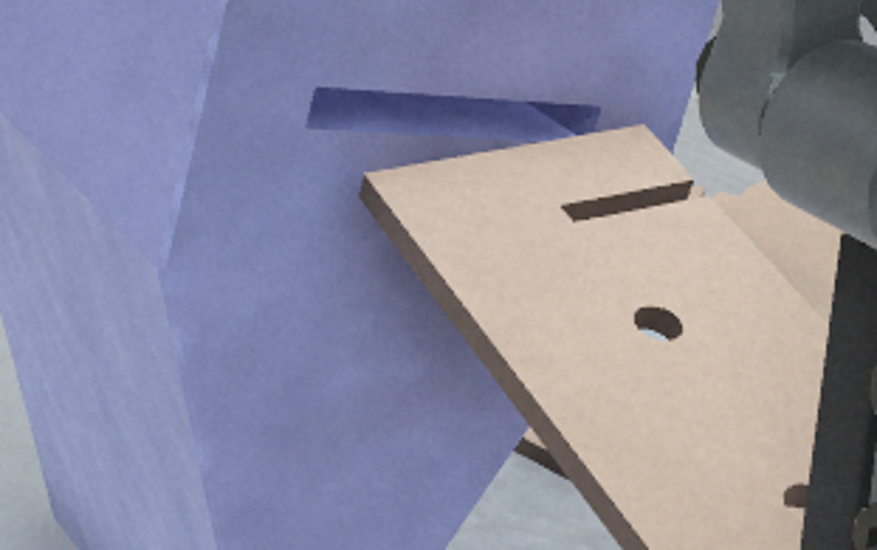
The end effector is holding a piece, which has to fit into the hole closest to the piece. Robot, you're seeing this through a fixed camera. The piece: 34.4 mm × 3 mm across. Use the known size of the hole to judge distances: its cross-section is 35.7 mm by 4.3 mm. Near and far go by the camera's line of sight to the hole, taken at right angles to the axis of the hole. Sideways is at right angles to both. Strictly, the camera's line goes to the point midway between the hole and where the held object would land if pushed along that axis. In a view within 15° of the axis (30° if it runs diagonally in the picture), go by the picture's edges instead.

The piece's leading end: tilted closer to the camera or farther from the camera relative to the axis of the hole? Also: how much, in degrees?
closer, 9°

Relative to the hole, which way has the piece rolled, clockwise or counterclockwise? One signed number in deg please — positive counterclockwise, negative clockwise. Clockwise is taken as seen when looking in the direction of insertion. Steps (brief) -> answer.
Across its leading end, its midline runs from (361, 185) to (640, 135)
Matched to the hole, that would run from (371, 156) to (628, 161)
So it's rolled about 12° counterclockwise
Answer: 12

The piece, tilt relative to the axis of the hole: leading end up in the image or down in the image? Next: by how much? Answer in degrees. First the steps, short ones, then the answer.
Leading end at (505, 159)
50 mm back along its center line: (789, 499)
If it were straight, that would be at (826, 381)
The difference has a component of 119.9 px down in the image
At about 11.5 px/mm, that's 119.9 / 11.5 = 10.4 mm
Its rear end leans asin(10.4 / 50) = 12° that way, so its leading end points up in the image
Answer: up, 12°

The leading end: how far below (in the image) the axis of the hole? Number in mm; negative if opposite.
0.9

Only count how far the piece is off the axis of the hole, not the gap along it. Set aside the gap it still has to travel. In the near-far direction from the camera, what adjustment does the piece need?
Move it nearer the camera.

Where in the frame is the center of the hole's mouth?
(459, 116)

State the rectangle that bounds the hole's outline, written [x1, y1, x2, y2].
[304, 86, 601, 144]

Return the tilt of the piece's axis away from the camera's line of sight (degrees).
52°

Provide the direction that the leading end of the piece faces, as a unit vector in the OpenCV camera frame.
[-0.46, -0.63, 0.63]

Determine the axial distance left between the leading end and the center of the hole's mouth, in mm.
1.0 mm

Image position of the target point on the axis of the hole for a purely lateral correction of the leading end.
(464, 120)

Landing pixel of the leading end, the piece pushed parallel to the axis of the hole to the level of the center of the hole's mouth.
(500, 155)

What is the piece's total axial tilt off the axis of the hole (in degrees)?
15°
